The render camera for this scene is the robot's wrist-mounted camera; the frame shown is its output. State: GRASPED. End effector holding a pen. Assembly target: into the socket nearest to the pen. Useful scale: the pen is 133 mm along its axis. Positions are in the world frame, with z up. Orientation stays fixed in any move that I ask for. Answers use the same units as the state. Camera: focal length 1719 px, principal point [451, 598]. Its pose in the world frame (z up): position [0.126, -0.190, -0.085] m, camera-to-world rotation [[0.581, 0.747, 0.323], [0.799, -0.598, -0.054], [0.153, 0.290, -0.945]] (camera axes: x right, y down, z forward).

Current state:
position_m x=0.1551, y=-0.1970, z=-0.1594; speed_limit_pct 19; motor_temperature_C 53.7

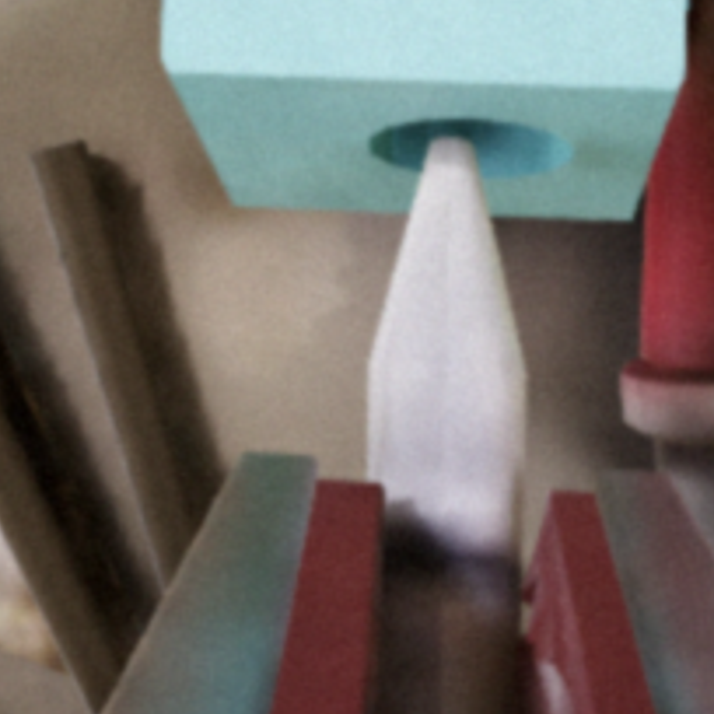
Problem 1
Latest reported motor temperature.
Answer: 53.7 C
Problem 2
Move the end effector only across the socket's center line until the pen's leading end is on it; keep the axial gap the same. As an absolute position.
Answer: x=0.1567, y=-0.1966, z=-0.1620
